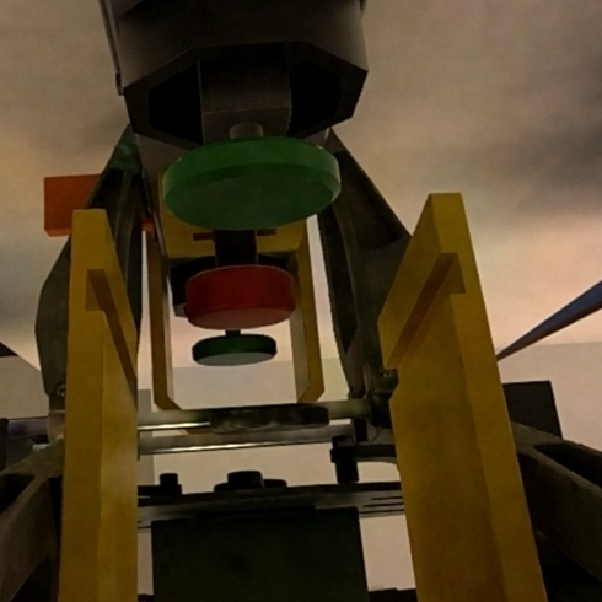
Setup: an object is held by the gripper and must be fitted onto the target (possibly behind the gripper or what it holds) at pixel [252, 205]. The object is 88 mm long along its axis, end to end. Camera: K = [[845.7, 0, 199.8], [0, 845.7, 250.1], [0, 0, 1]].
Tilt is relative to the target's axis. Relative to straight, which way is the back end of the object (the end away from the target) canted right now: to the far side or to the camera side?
Camera side
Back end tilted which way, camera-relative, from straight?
Toward the camera.
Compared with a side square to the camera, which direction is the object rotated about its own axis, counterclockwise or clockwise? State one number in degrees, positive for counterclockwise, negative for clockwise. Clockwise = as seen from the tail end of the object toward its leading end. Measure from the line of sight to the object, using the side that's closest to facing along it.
-3.9
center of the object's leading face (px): (260, 272)
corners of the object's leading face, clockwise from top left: (72, 209), (461, 190), (401, 319), (112, 333)
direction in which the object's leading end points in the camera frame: [-0.04, -0.89, 0.46]
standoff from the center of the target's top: 13 mm
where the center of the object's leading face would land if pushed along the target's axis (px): (255, 205)
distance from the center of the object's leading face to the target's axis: 1 mm
